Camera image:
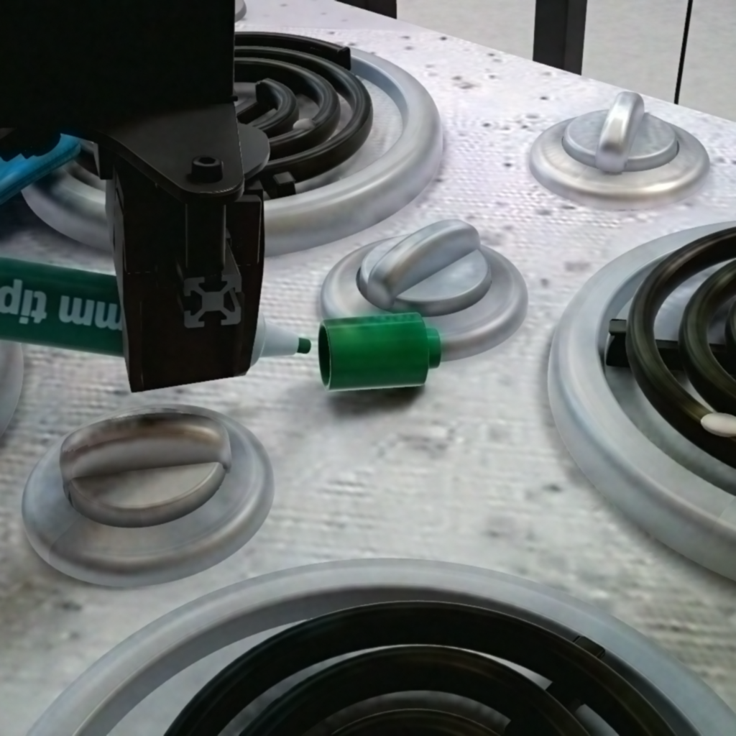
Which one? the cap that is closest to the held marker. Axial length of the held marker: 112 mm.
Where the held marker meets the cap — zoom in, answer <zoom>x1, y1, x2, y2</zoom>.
<zoom>230, 270, 370, 410</zoom>
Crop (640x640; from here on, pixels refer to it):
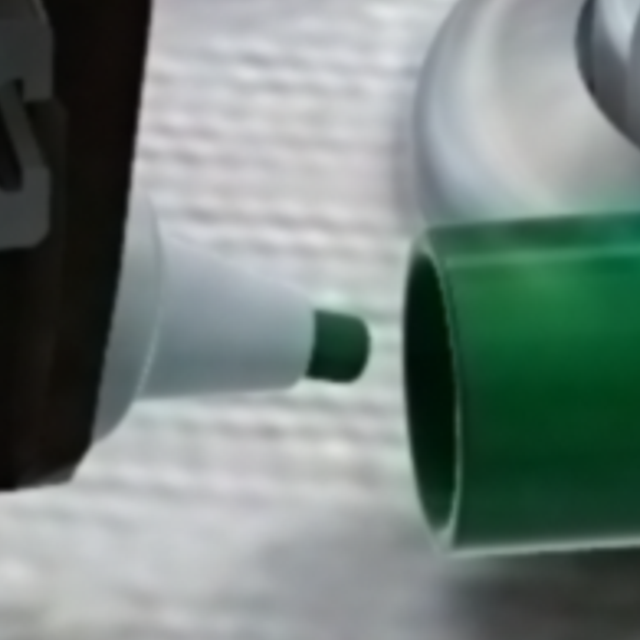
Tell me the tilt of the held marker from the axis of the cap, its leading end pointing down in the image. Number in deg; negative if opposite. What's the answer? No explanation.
12
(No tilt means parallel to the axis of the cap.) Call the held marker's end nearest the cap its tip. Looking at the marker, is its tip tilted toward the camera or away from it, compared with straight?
away
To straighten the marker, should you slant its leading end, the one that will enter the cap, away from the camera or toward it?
toward
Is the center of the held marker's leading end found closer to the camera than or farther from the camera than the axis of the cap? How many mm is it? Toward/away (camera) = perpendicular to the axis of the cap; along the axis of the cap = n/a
farther, 1.1 mm
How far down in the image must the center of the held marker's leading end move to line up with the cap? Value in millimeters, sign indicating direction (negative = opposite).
2.3
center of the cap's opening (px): (430, 391)
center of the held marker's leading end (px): (361, 351)
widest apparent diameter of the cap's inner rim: 273 px
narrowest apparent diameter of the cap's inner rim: 48 px
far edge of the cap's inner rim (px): (406, 392)
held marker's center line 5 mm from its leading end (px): (271, 337)
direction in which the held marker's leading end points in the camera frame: [0.90, 0.14, 0.42]
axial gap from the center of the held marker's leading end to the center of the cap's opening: 3.2 mm
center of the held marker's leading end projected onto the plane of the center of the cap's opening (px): (423, 347)
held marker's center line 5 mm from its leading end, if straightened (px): (265, 357)
